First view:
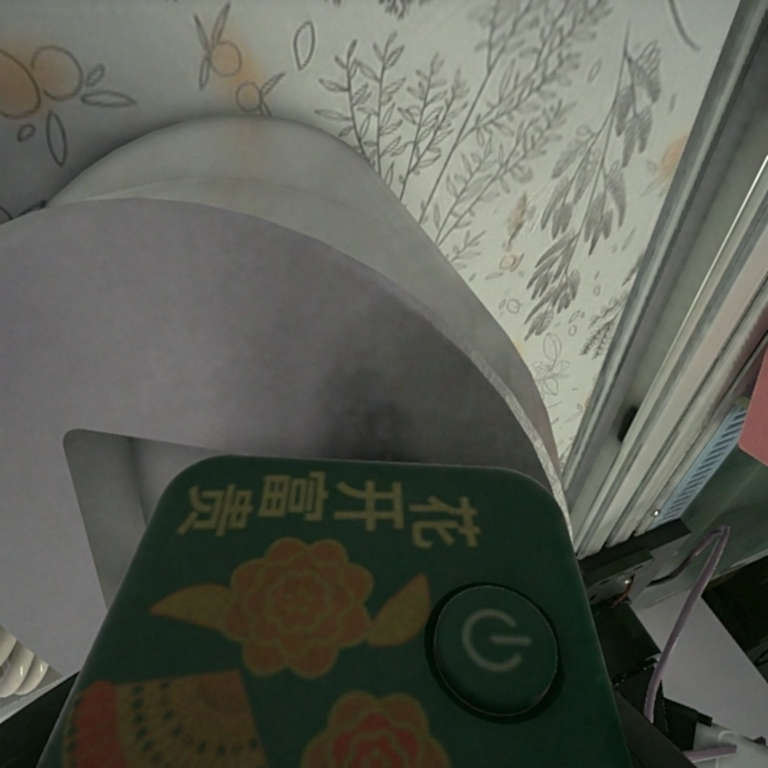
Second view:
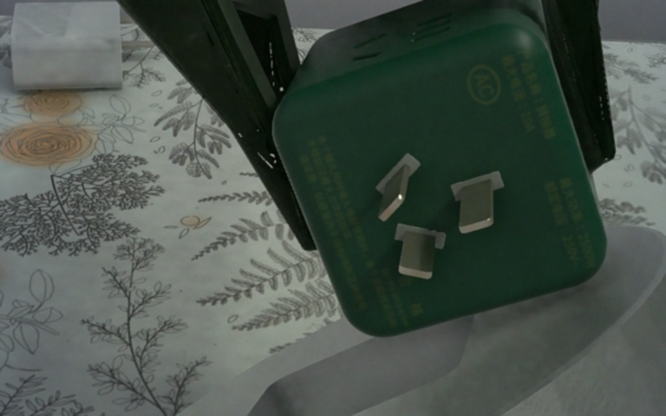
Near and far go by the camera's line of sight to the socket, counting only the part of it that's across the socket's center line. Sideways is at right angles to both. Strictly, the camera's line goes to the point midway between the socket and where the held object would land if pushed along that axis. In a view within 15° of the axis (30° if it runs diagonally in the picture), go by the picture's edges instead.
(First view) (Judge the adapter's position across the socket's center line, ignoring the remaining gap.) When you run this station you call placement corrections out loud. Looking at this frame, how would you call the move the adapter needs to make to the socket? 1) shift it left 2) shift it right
1
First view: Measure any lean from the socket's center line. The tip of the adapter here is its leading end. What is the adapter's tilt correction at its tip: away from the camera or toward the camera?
The tip needs 7.6° away from the camera.
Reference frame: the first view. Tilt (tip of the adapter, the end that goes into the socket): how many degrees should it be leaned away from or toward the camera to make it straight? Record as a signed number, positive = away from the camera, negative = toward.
7.6°
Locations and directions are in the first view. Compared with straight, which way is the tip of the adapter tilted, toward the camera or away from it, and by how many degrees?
Toward the camera, 7.6°
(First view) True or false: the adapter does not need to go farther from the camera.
False
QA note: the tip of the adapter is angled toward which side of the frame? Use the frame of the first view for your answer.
Left
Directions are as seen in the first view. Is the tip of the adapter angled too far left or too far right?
Too far left
